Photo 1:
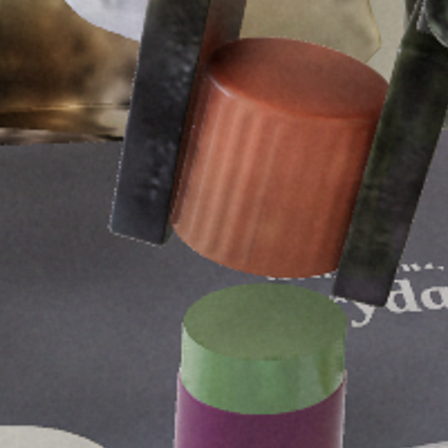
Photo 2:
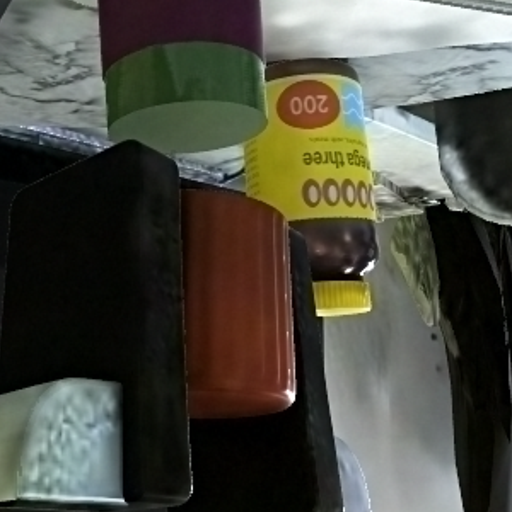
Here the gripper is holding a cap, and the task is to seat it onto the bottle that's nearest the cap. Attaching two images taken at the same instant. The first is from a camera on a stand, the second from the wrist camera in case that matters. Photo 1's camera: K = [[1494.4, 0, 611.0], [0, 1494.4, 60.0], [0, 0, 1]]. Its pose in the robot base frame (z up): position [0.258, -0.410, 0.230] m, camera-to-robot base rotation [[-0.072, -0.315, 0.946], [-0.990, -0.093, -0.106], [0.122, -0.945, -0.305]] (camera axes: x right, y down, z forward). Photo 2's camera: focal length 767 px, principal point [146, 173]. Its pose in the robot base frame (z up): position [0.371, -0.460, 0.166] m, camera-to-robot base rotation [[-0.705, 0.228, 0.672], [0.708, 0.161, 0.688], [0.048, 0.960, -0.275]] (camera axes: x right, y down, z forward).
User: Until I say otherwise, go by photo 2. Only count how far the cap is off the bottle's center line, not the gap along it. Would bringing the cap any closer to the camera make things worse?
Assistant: No

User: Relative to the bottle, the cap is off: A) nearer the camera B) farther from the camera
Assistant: B

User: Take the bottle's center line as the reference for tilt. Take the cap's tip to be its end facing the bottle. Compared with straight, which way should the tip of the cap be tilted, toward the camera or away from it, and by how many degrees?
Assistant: Toward the camera, 10°

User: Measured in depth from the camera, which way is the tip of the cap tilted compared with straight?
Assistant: Away from the camera

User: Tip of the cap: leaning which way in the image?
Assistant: Right
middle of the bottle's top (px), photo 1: [266, 319]
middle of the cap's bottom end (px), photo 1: [265, 228]
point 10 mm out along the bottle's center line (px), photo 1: [270, 249]
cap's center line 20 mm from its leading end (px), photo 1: [301, 88]
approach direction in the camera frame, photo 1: [-0.12, 0.94, 0.30]
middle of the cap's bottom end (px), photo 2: [191, 226]
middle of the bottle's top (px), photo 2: [187, 130]
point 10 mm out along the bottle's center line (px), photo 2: [192, 206]
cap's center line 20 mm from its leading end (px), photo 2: [189, 389]
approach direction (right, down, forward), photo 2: [-0.05, -0.96, 0.27]
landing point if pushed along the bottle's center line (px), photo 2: [185, 134]
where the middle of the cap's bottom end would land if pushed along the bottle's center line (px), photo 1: [260, 314]
